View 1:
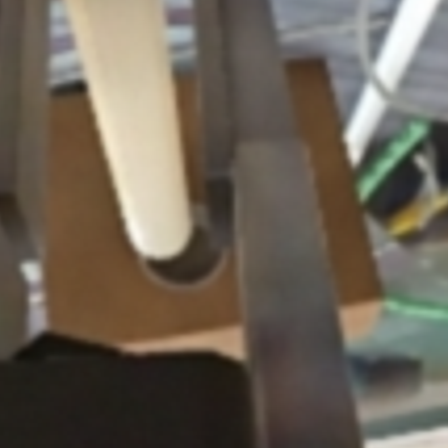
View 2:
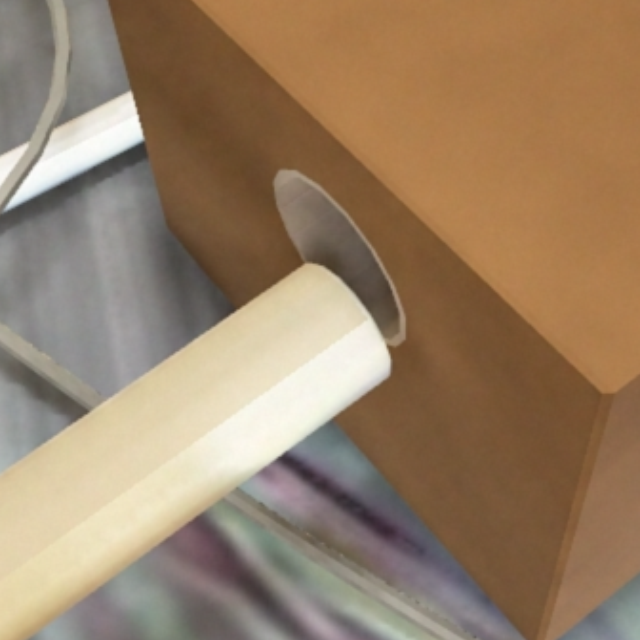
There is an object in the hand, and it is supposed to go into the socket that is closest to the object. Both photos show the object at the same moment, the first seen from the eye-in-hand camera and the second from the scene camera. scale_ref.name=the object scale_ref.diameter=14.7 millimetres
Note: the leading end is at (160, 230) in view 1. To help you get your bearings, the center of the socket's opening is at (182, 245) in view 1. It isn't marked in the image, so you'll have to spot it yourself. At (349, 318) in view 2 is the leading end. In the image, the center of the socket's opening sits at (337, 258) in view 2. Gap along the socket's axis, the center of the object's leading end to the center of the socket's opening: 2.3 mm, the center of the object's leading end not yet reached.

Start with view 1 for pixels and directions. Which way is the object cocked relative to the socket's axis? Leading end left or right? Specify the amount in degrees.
0°

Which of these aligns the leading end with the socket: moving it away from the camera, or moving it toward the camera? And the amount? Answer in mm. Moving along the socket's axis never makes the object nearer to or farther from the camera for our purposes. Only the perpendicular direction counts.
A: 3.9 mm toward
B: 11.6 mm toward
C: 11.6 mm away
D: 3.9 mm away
A

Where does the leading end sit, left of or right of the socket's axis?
Left

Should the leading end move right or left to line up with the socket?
Right

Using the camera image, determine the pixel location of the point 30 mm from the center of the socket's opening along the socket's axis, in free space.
(176, 198)

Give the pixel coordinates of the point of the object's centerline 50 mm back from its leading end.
(142, 143)

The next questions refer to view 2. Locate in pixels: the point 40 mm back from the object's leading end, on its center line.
(38, 538)

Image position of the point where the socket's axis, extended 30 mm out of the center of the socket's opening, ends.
(106, 417)

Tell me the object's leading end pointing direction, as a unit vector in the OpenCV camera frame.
[0.82, -0.53, 0.23]

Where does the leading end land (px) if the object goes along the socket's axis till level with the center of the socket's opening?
(366, 306)

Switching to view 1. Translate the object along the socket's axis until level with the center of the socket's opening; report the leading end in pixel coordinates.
(161, 233)
